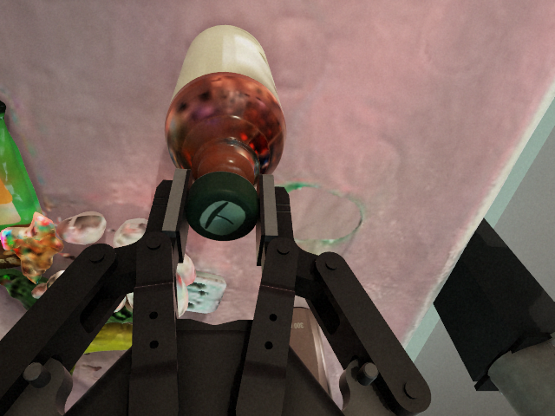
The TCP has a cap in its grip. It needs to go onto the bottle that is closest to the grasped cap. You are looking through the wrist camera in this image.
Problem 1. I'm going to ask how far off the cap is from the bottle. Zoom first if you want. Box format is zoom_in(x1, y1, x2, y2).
zoom_in(170, 140, 270, 240)
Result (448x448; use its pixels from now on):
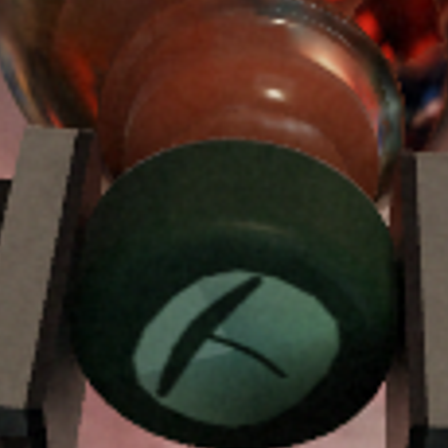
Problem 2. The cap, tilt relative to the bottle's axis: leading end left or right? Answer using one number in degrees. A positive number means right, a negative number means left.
1
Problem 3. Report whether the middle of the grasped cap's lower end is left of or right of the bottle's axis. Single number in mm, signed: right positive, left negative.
0
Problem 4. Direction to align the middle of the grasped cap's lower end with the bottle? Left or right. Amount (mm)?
0 mm
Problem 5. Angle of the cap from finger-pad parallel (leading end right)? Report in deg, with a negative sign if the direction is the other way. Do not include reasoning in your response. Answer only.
-1
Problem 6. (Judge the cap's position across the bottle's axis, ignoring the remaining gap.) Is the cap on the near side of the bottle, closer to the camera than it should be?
No
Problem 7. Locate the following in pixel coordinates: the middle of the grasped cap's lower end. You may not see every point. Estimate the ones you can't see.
(243, 252)
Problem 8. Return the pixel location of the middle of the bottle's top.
(250, 201)
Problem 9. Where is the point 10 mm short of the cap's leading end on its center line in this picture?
(240, 315)
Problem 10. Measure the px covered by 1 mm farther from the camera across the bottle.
8.3
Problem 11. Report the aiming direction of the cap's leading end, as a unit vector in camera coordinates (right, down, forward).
[-0.07, -0.63, 0.77]
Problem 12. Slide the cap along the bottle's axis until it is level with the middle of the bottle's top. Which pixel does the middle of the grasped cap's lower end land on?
(244, 242)
